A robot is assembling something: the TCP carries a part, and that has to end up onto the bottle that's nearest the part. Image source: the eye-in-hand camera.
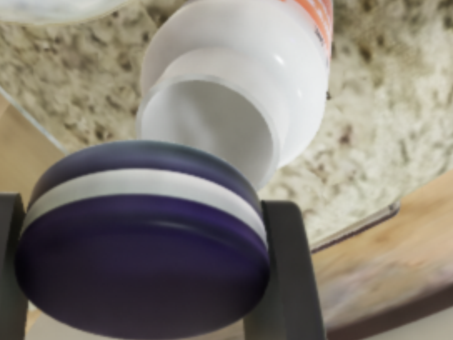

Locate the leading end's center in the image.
(145, 221)
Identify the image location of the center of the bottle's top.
(204, 143)
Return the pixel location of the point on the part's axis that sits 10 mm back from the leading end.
(142, 271)
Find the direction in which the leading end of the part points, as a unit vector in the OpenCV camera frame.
[0.09, -0.68, 0.72]
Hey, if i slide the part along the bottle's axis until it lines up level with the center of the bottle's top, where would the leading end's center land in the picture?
(197, 129)
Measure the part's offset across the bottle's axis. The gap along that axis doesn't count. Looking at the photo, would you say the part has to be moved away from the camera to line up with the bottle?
Yes
